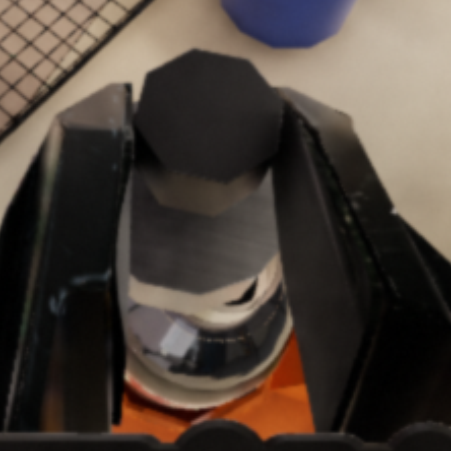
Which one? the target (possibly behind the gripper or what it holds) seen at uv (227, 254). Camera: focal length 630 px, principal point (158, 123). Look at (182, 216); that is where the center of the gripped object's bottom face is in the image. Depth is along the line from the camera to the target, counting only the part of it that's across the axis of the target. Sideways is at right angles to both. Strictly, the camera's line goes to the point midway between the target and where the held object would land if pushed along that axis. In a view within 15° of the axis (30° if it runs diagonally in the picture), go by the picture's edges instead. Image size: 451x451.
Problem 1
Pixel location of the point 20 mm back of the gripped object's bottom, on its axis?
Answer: (191, 180)
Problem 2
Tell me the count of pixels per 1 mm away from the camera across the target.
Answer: 4.5
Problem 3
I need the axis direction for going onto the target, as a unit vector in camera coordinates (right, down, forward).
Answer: [-0.05, 0.42, 0.91]
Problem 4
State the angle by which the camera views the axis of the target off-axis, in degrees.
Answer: 15.9
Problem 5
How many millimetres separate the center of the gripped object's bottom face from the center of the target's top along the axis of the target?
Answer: 11.6 mm
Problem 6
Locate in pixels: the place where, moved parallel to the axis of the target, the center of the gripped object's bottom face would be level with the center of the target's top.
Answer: (177, 231)
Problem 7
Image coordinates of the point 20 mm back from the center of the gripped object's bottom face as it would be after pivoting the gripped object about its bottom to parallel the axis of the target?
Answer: (192, 183)
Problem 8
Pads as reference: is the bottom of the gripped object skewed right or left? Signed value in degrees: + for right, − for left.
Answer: -1.6
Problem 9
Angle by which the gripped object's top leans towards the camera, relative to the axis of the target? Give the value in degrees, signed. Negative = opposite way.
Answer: -1.4
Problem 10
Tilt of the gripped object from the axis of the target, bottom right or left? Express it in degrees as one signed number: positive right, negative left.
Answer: 1.0
